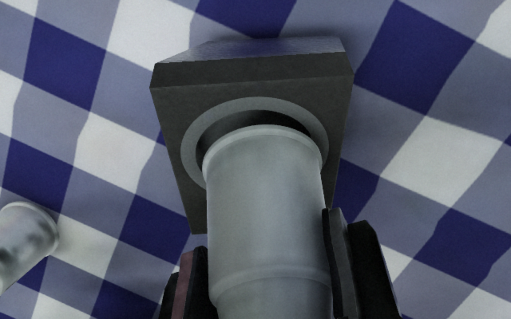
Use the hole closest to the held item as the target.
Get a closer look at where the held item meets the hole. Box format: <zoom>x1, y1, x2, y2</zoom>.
<zoom>170, 9, 480, 319</zoom>
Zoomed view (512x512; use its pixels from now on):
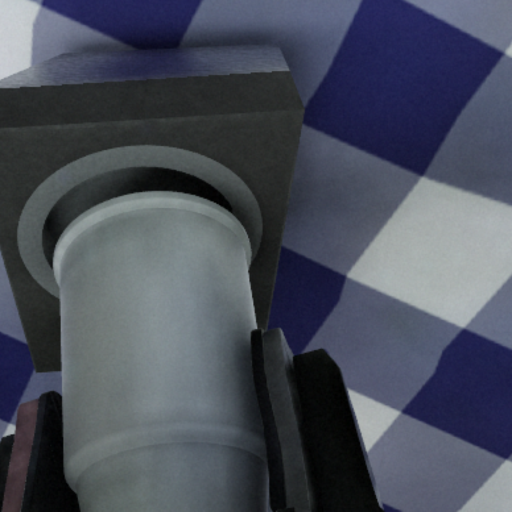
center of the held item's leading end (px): [152, 260]
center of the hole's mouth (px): [140, 243]
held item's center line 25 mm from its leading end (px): [160, 352]
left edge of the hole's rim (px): [43, 250]
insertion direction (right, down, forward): [-0.05, -0.72, 0.69]
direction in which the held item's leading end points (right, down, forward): [-0.06, -0.76, 0.65]

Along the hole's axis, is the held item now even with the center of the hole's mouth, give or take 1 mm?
no
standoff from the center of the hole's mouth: 7 mm
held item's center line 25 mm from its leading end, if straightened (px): [159, 348]
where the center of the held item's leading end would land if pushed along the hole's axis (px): [150, 239]

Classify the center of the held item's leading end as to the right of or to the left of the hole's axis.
right

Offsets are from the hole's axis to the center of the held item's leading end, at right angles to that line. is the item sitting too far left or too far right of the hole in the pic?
too far right

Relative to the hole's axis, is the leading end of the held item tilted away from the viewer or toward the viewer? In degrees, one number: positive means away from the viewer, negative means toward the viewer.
-3

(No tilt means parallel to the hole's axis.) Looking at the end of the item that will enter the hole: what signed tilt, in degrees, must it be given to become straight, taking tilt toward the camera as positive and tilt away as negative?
-3°

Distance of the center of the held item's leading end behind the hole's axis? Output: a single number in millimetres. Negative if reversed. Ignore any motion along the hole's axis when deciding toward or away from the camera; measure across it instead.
-1
